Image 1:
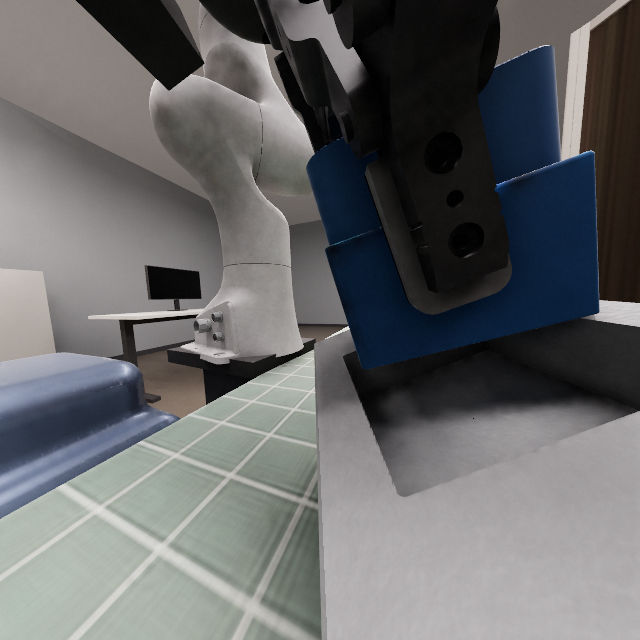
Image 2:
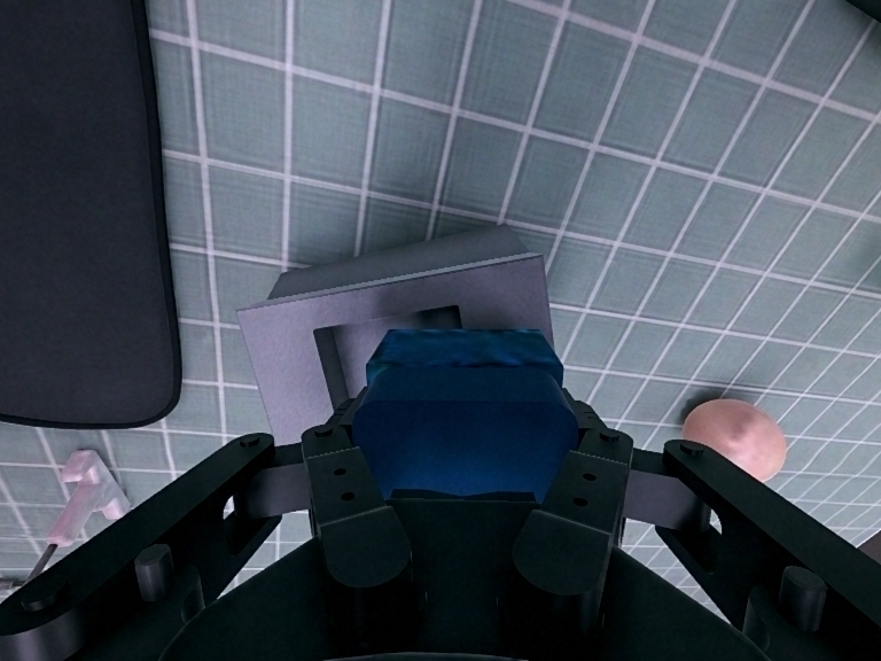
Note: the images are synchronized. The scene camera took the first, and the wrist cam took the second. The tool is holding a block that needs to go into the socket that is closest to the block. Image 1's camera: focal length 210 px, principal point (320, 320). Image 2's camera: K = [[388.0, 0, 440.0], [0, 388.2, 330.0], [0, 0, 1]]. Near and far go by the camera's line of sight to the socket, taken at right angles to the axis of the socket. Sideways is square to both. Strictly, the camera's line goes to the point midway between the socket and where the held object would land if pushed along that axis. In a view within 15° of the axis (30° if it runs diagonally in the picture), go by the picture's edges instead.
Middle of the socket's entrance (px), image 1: (454, 354)
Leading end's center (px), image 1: (428, 317)
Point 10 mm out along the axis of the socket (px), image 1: (446, 325)
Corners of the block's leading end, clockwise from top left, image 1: (353, 318), (466, 286), (603, 313), (362, 371)
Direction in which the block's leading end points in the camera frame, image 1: [0.32, 0.92, 0.22]
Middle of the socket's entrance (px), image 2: (399, 386)
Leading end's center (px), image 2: (463, 398)
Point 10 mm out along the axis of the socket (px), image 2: (395, 395)
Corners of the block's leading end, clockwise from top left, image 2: (387, 328), (541, 328), (533, 462), (395, 459)
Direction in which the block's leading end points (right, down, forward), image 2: [0.06, -0.29, 0.95]
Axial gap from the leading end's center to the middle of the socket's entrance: 4 mm
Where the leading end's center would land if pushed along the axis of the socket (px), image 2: (463, 395)
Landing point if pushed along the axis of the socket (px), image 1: (430, 325)
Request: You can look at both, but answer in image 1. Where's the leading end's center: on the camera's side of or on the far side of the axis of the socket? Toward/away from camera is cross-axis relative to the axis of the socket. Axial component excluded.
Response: Far side
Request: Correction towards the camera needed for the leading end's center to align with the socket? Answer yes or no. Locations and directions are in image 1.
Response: Yes
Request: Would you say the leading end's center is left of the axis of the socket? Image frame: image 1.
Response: Yes
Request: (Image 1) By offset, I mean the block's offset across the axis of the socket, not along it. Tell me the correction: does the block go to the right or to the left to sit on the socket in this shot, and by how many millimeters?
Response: To the right, 4 millimeters
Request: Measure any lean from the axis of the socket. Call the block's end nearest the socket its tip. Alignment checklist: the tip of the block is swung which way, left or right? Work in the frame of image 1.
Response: left
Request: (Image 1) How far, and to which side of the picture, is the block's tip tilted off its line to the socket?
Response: 4° to the left
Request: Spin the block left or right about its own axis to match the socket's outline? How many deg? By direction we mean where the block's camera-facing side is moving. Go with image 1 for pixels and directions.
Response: Right, 9°
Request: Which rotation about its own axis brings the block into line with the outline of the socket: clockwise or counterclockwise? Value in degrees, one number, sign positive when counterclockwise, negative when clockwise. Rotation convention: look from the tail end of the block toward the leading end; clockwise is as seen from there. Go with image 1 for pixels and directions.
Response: 9
